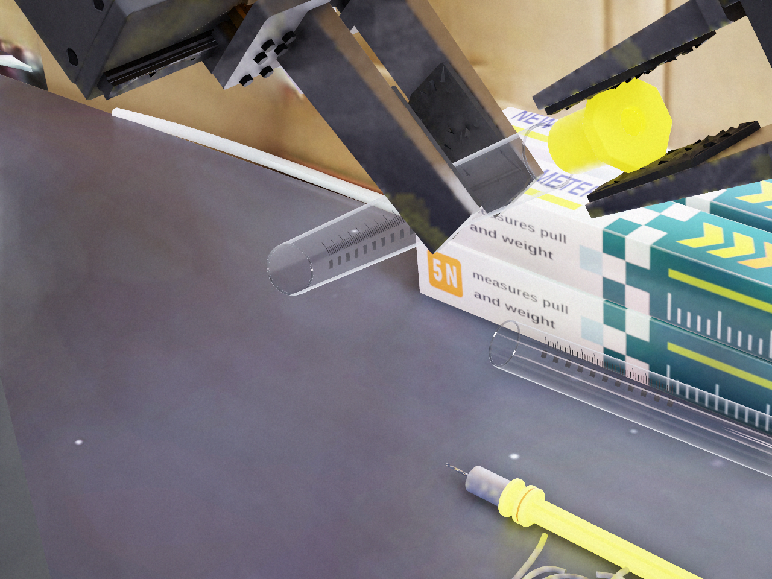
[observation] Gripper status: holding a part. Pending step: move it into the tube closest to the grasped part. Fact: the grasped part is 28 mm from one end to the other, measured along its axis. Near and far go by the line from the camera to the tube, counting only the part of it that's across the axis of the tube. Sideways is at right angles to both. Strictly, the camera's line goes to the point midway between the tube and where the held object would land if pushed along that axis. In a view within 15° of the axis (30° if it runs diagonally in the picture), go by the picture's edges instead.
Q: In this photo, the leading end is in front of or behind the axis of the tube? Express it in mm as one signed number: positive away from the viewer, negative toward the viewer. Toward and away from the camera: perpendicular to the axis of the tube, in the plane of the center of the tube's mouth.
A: 0.0
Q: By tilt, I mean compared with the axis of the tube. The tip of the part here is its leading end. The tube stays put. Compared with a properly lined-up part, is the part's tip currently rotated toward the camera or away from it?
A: The tip is rotated 9° away from the camera.
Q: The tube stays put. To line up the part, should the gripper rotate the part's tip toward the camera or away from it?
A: Rotate the tip 9° toward the camera.
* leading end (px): x=572, y=145
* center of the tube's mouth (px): x=549, y=155
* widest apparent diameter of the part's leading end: 59 px
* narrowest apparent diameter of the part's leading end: 48 px
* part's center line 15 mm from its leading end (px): x=603, y=133
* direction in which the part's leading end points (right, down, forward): [-0.44, 0.14, 0.89]
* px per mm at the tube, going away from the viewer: 2.6
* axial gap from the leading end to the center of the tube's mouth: 9.3 mm
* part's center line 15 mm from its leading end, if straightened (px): x=609, y=129
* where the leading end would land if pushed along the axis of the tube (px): x=549, y=155
